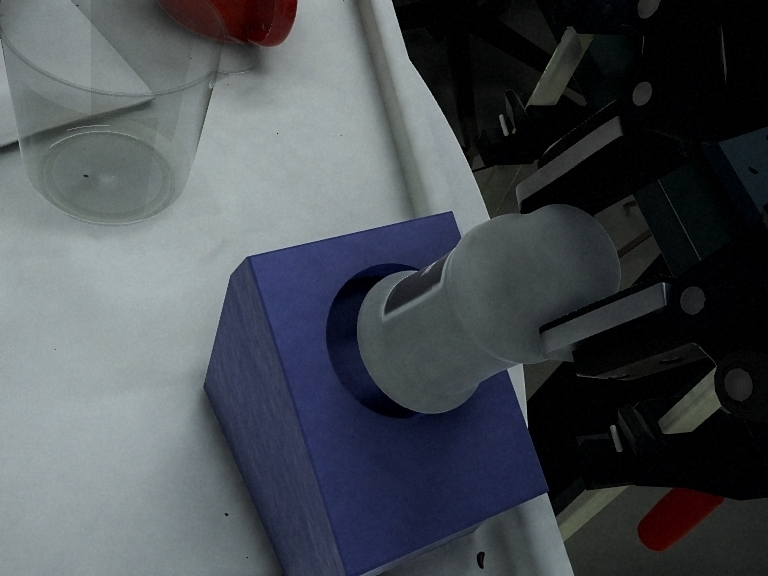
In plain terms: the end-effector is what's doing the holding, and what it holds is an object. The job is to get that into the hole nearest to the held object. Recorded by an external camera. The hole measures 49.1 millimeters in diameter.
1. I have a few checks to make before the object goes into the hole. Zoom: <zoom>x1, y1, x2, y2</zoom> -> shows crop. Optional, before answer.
<zoom>240, 180, 610, 550</zoom>
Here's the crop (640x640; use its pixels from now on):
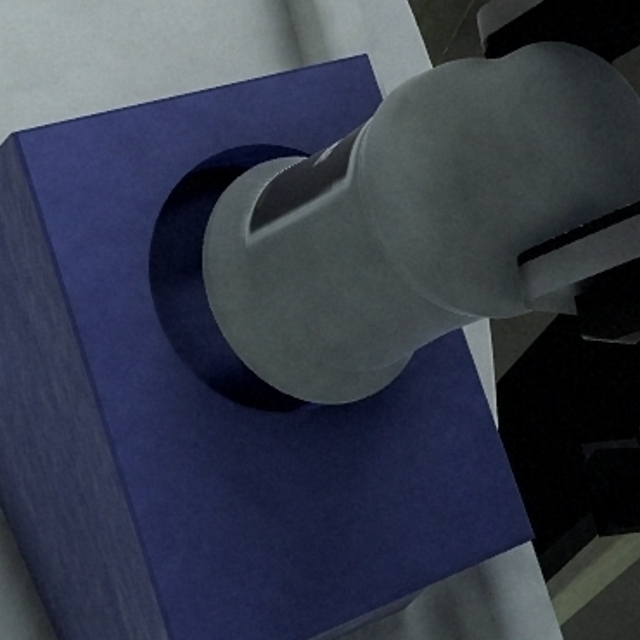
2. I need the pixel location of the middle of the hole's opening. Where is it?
(277, 275)
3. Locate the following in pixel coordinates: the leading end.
(310, 280)
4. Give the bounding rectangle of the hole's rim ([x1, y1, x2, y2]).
[148, 144, 396, 412]
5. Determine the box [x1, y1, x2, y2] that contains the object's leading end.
[199, 162, 413, 404]
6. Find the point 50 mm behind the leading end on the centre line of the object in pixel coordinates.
(494, 180)
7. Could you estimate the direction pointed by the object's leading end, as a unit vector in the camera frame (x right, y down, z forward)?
[-0.50, 0.34, 0.80]
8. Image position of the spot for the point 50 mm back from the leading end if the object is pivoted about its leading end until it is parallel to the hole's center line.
(464, 215)
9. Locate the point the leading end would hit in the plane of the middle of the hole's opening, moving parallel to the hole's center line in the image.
(287, 290)
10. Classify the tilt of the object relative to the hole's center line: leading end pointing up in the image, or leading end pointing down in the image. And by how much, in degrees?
Down, 3 deg
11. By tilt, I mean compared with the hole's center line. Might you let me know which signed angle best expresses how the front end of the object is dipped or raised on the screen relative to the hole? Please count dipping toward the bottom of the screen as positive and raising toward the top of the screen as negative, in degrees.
+3°
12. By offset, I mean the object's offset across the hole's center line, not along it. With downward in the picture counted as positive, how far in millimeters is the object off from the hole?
+3 mm
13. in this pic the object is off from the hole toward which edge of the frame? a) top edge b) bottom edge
b
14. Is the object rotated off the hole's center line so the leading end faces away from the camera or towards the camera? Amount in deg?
Towards, 9 deg
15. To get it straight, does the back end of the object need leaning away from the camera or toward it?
Toward the camera
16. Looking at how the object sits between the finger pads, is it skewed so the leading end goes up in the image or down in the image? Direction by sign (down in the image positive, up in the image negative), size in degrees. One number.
0
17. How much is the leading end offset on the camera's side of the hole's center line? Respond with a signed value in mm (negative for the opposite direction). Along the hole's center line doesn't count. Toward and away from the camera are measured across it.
-1
